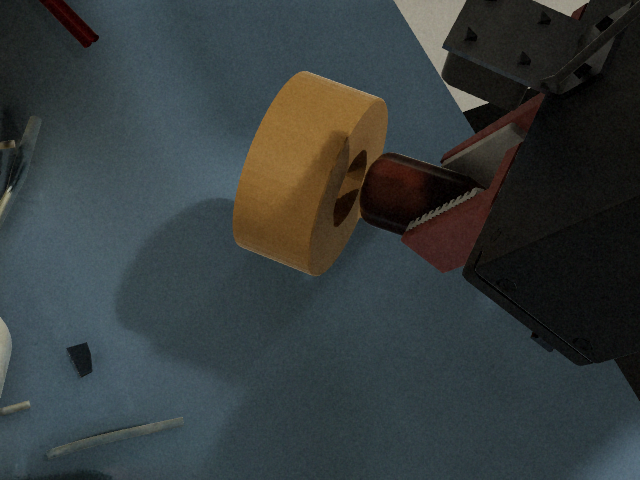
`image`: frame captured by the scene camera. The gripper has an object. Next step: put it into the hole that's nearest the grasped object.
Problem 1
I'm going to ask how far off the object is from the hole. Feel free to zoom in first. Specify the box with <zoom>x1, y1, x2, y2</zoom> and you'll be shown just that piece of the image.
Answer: <zoom>300, 100, 480, 280</zoom>
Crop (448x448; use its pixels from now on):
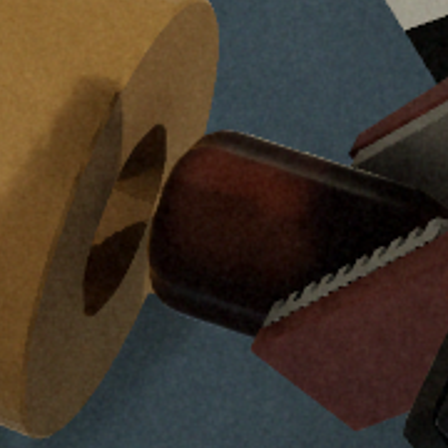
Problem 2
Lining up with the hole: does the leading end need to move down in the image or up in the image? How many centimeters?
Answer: down, 0.36 cm
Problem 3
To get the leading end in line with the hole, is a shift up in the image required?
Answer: no
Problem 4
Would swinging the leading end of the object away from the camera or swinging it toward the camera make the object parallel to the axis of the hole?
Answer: toward
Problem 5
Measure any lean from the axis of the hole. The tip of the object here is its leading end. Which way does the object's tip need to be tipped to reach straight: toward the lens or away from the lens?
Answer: Toward the lens, by 4°.
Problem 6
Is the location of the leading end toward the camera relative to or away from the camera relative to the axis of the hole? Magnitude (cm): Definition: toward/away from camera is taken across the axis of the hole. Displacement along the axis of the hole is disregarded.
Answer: toward, 0.41 cm
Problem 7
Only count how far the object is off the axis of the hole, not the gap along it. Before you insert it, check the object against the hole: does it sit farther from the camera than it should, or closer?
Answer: Closer
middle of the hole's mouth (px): (125, 220)
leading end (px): (171, 210)
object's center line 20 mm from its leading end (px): (305, 254)
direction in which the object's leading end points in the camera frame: [-0.90, -0.31, 0.30]
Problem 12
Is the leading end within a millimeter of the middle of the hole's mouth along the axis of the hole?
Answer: no
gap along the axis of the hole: 0.66 cm
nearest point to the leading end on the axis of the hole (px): (168, 237)
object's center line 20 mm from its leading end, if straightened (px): (305, 261)
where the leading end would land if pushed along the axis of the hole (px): (128, 194)
